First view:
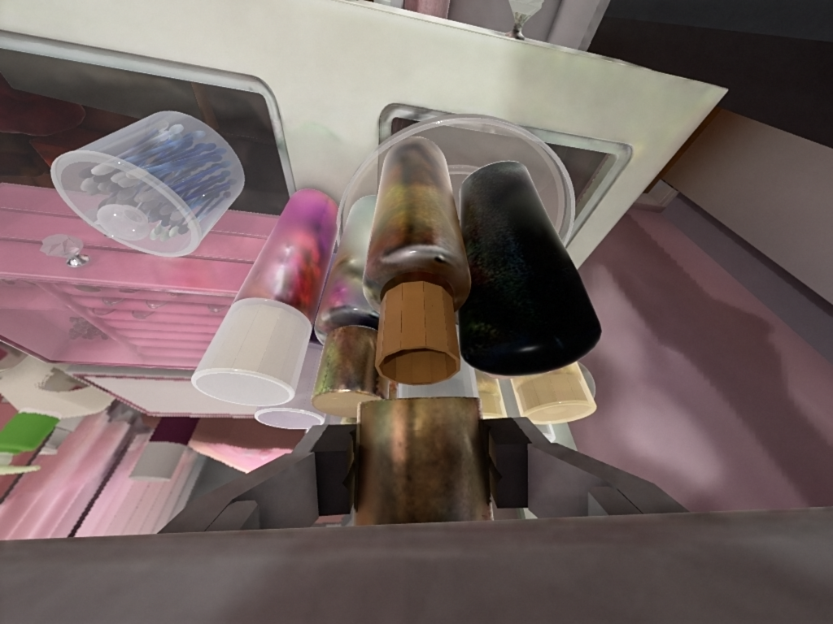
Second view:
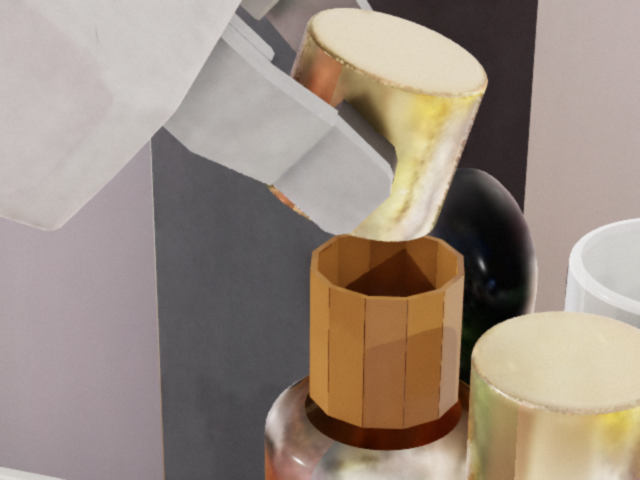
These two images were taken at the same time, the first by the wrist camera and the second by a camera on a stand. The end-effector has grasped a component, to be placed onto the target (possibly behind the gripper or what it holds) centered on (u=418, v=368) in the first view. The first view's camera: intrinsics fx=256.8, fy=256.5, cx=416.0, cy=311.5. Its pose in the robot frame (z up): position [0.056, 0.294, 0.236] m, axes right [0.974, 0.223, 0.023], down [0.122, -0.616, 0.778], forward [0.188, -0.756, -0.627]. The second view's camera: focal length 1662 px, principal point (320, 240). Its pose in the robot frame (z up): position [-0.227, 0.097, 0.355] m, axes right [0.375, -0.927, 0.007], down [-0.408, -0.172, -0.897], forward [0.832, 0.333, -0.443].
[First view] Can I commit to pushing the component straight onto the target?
Not yet. Tilt the component's rear end 16.8° closer to the camera, pivoting on its leading end. Move the component 0.9 cm farther from the camera. Then push it straight on.
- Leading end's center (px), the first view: (419, 401)
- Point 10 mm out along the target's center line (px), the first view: (419, 393)
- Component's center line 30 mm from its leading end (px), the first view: (423, 511)
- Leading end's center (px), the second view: (348, 192)
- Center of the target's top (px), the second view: (387, 262)
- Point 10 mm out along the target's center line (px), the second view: (388, 220)
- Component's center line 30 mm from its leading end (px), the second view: (392, 68)
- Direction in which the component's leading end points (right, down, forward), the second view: [-0.29, 0.84, 0.45]
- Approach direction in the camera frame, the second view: [-0.01, 0.90, 0.44]
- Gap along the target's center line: 1.6 cm
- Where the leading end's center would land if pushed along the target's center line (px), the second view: (347, 259)
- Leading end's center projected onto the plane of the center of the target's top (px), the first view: (418, 357)
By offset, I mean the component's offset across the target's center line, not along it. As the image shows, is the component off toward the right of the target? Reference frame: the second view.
No
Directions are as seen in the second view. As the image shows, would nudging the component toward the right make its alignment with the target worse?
No
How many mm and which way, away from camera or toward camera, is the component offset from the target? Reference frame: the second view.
1 mm away from the camera.
